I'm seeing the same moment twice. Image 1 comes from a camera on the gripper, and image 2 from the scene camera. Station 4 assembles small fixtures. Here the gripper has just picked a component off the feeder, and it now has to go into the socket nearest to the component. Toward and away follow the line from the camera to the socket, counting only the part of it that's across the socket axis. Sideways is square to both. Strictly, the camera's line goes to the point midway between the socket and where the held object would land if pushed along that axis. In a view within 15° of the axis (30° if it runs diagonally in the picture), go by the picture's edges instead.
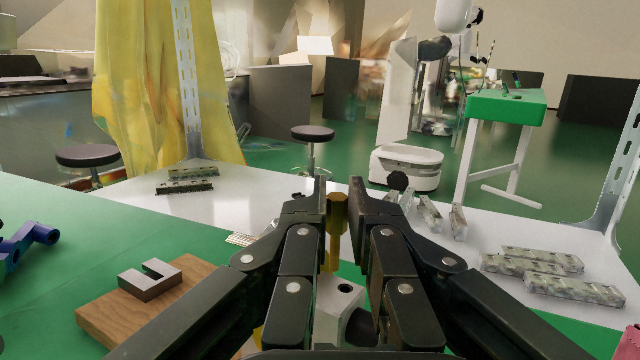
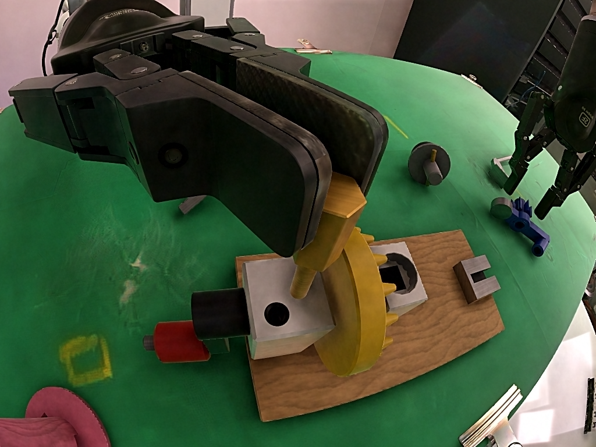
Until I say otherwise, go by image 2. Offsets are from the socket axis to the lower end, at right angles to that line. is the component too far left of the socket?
no
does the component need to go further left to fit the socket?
yes
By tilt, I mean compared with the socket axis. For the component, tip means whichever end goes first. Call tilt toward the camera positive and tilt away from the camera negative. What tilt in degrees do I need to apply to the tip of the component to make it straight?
-3°
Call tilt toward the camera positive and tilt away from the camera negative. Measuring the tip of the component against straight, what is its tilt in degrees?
+3°
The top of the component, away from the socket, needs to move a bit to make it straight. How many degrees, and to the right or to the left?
3° to the right
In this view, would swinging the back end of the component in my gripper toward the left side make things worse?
Yes
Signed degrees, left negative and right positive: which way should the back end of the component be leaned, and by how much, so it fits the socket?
+3°
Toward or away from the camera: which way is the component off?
Away from the camera
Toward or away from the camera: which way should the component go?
Toward the camera
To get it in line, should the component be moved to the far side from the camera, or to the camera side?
To the camera side, 5.7 mm.
